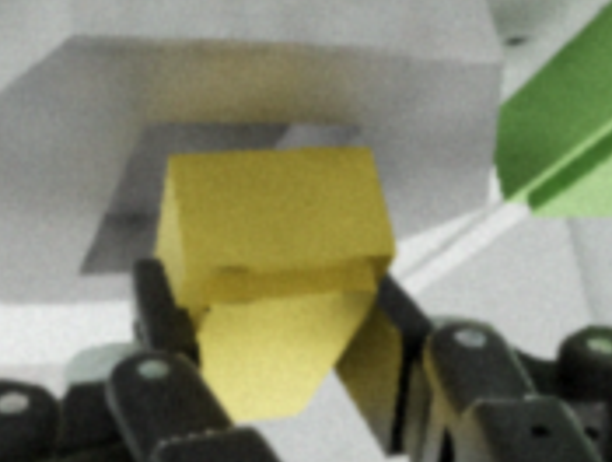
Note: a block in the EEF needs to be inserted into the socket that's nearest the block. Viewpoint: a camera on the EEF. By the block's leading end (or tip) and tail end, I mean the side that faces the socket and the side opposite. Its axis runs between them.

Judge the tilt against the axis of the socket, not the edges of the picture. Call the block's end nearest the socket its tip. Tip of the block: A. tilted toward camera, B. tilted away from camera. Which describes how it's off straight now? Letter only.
B
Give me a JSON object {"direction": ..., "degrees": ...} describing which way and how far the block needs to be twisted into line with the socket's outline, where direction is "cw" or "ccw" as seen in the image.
{"direction": "cw", "degrees": 8}
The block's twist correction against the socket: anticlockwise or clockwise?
The twist correction is clockwise.
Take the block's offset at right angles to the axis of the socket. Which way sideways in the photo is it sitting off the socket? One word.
right
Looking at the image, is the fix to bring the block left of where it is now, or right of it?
The fix is to bring it left.
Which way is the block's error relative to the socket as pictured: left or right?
Right
